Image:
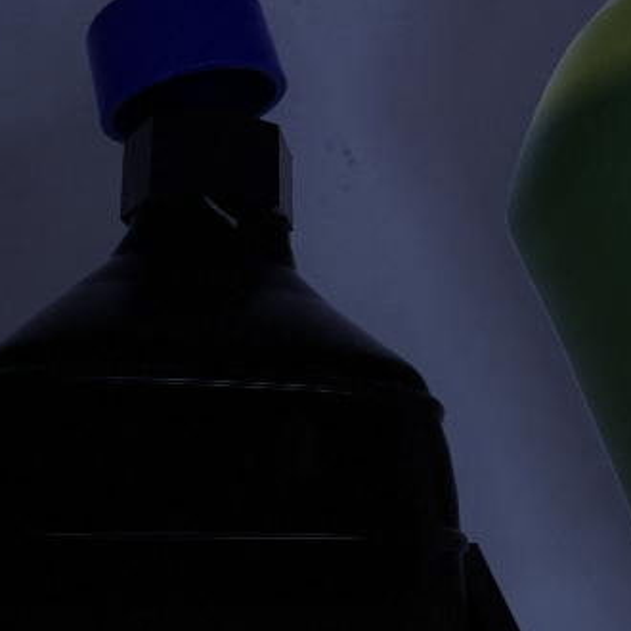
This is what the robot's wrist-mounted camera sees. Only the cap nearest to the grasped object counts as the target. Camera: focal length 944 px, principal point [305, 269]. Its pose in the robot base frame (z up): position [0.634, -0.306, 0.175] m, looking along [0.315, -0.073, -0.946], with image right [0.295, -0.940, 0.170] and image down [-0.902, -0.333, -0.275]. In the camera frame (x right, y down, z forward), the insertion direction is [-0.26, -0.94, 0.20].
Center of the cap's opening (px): [195, 108]
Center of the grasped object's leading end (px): [209, 147]
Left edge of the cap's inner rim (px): [113, 129]
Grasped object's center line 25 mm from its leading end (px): [205, 293]
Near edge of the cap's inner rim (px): [186, 74]
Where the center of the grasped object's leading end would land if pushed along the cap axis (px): [195, 94]
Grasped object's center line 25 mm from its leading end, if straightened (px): [248, 293]
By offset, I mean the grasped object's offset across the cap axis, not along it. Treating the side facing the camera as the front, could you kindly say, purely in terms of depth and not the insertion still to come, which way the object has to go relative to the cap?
Toward the back
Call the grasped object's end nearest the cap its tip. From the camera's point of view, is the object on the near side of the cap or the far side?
The near side.
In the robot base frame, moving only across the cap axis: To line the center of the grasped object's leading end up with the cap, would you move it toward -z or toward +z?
-z
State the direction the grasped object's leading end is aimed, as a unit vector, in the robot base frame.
[0.95, 0.30, -0.07]
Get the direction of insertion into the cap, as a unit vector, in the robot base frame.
[0.84, 0.55, 0.03]
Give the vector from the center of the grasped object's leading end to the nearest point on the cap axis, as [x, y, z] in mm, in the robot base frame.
[0.3, -0.2, -5.8]
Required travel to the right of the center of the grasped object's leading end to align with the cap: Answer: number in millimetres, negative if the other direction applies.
-0.6
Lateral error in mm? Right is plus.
0.6 mm
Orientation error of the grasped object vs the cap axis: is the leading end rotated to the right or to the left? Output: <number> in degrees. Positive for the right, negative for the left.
15
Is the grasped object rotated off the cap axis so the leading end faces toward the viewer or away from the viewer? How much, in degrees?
9° away
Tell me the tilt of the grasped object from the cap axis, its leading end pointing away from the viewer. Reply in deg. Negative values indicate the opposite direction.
9
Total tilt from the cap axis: 17°
